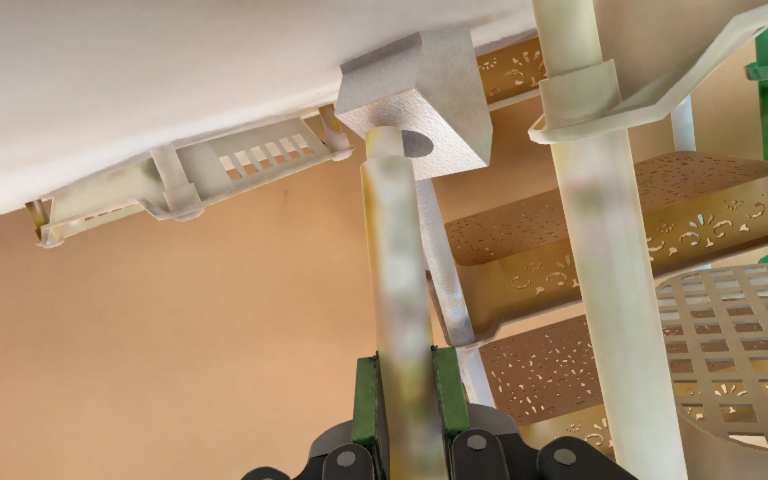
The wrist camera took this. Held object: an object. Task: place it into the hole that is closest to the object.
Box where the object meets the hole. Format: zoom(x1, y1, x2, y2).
zoom(280, 0, 640, 360)
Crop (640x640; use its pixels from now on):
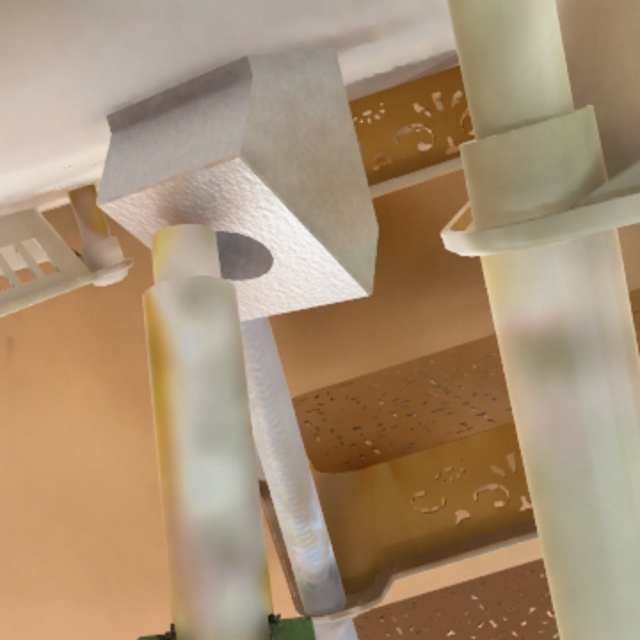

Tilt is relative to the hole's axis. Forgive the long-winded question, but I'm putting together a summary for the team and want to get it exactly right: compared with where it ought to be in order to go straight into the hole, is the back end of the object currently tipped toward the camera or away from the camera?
Away

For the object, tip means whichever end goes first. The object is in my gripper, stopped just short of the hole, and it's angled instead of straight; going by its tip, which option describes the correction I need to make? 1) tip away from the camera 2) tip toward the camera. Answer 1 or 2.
1

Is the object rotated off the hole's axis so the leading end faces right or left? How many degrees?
15° left

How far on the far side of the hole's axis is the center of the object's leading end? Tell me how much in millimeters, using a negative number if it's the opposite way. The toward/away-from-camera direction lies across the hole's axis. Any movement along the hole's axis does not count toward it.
-11.9
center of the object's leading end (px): (183, 237)
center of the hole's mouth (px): (228, 257)
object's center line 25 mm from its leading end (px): (195, 355)
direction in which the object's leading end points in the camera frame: [-0.10, -0.98, 0.17]
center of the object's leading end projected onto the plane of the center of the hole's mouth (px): (186, 218)
